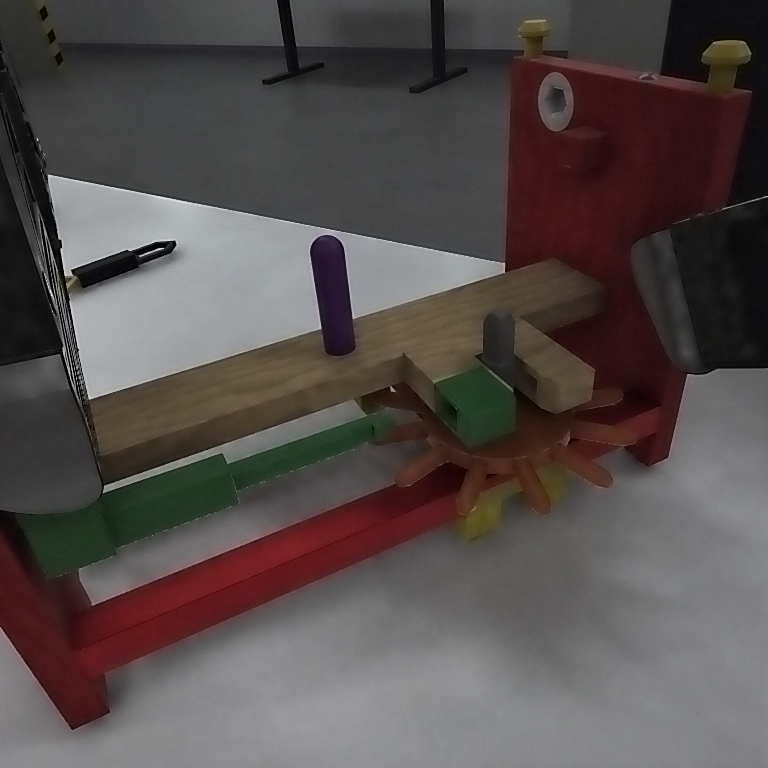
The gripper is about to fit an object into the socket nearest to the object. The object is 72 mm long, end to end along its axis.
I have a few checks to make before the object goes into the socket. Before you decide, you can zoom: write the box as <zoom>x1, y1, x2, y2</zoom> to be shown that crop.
<zoom>260, 300, 550, 590</zoom>
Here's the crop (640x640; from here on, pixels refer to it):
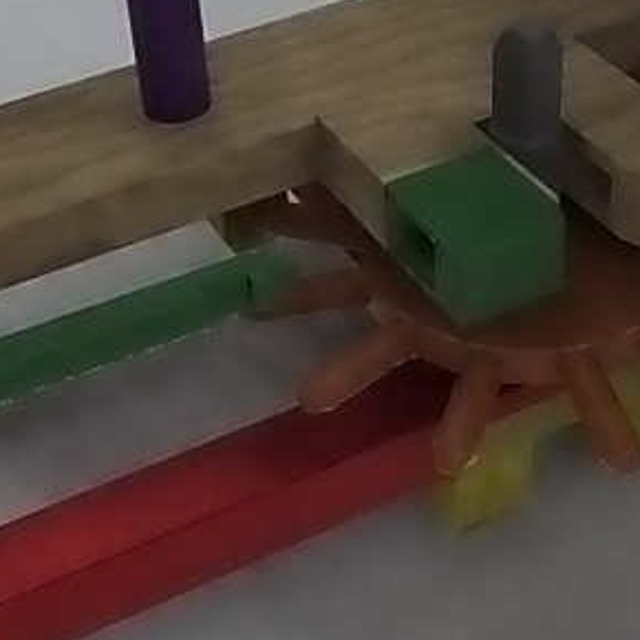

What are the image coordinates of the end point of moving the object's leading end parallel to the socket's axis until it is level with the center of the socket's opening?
(411, 221)

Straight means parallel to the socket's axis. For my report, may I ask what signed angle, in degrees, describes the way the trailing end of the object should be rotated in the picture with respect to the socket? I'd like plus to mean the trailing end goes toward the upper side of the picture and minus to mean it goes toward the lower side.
-2°

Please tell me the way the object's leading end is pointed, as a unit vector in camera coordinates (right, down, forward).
[0.90, -0.30, 0.30]

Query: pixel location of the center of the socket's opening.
(416, 249)

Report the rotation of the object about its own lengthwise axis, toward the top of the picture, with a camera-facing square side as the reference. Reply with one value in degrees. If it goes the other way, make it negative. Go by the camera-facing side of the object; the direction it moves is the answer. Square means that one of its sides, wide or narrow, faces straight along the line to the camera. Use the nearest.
-32

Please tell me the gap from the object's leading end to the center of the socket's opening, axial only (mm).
13.2

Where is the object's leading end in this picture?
(295, 266)

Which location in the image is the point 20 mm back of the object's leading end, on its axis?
(104, 333)

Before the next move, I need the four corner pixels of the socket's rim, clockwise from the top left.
(400, 213), (431, 245), (432, 285), (401, 253)

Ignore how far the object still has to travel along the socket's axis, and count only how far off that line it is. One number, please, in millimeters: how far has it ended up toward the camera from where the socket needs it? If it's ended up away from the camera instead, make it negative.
+1.4 mm
